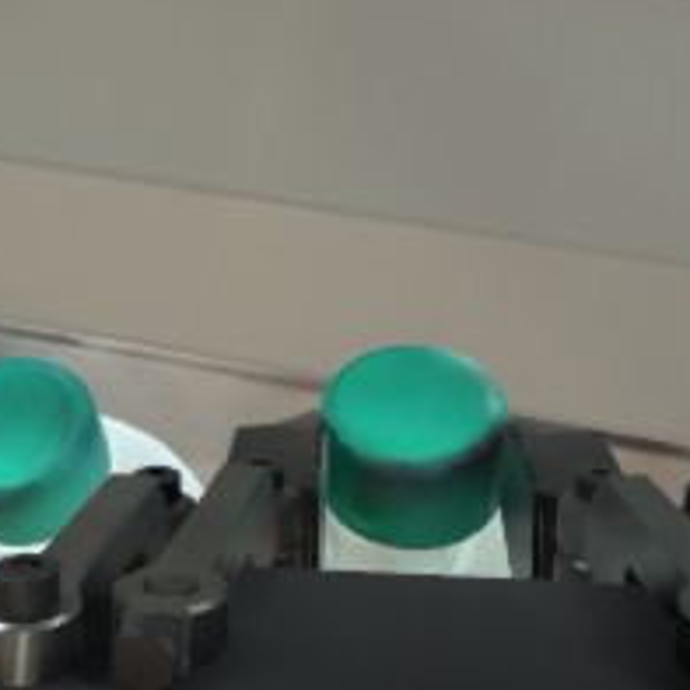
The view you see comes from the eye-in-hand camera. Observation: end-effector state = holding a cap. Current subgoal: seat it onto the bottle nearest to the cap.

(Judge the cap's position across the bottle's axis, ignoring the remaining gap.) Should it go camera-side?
No.

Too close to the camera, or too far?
Too close.

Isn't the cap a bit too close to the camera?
Yes

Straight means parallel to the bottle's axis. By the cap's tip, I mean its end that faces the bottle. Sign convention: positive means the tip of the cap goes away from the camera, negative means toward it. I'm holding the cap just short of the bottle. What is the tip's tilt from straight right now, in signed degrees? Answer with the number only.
-15

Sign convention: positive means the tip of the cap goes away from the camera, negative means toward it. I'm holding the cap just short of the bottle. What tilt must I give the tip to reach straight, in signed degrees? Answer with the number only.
15

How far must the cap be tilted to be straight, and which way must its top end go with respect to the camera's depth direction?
15 degrees, top end toward the camera

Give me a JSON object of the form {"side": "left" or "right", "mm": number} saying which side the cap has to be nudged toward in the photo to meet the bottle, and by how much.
{"side": "left", "mm": 3.7}

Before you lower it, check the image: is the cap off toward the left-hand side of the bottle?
No

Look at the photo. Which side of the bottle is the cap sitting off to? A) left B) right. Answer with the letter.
B
